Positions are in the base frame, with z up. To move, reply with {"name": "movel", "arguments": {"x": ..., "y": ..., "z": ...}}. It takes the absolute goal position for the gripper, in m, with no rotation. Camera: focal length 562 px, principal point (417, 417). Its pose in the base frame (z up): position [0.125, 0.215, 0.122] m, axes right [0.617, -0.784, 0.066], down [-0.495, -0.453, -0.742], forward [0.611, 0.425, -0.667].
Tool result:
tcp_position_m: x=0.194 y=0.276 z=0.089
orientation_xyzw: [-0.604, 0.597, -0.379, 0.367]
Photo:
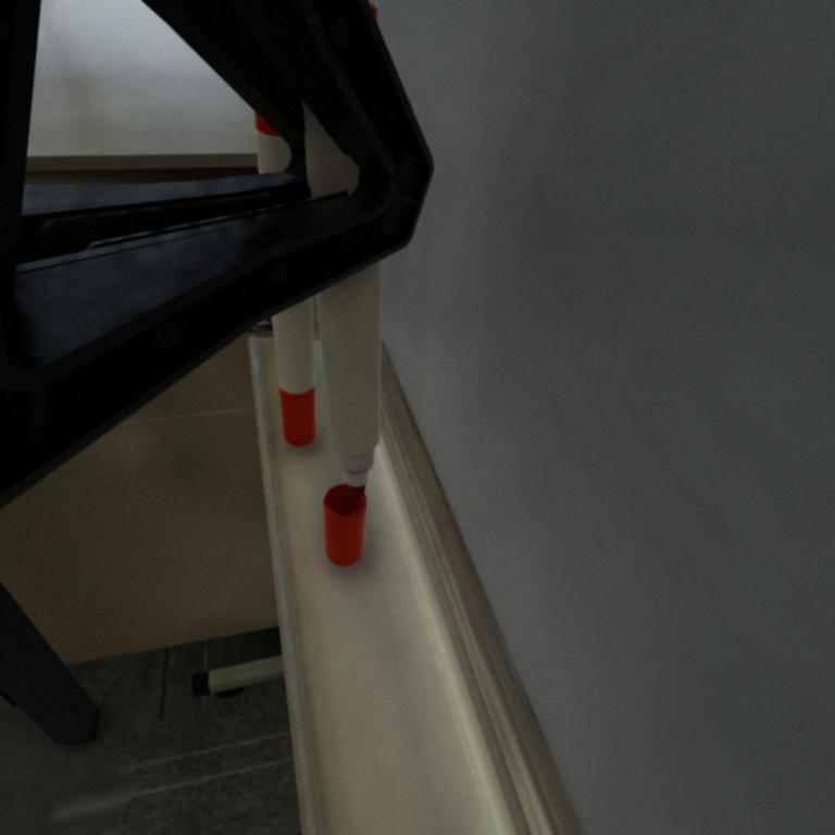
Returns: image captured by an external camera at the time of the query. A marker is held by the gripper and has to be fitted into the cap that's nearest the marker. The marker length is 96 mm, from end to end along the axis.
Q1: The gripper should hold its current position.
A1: {"name": "movel", "arguments": {"x": 0.194, "y": 0.276, "z": 0.089}}

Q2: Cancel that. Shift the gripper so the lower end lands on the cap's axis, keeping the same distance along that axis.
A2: {"name": "movel", "arguments": {"x": 0.194, "y": 0.280, "z": 0.089}}
